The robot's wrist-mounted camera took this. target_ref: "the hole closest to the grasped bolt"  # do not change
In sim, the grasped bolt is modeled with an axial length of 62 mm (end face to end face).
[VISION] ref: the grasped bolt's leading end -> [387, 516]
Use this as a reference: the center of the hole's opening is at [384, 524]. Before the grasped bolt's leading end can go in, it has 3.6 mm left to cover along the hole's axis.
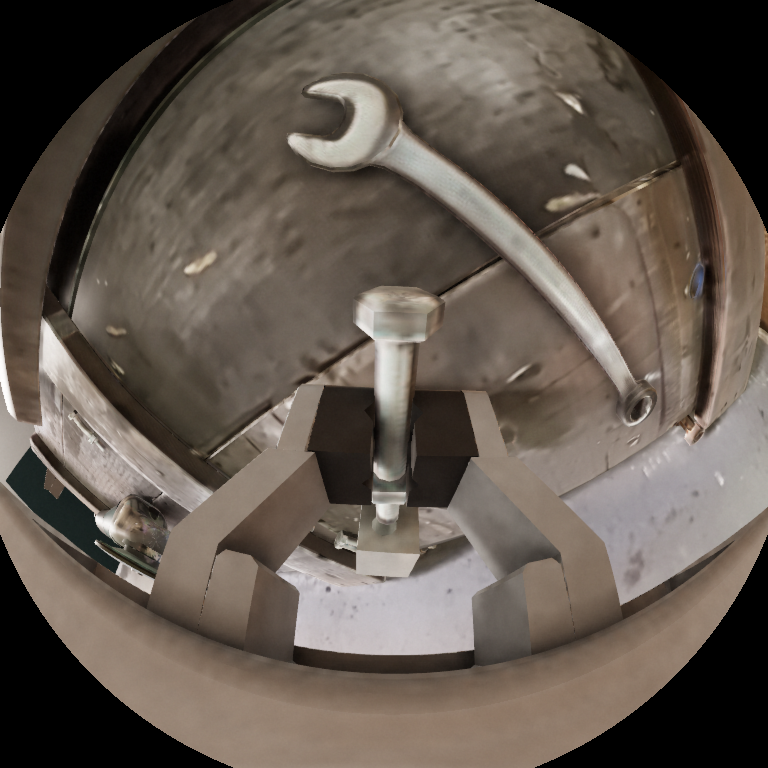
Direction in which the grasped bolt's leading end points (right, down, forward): [-0.02, 0.83, 0.56]
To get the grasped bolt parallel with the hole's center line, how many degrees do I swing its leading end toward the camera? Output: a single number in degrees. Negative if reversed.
0
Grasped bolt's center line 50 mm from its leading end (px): [394, 362]
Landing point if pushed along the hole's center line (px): [385, 522]
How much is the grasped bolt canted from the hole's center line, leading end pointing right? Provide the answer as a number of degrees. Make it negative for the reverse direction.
4
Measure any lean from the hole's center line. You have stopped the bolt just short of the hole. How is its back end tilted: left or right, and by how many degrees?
Left, 4°
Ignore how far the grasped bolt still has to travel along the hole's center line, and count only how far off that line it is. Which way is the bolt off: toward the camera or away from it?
Away from the camera, 0.9 mm.
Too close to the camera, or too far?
Too far.
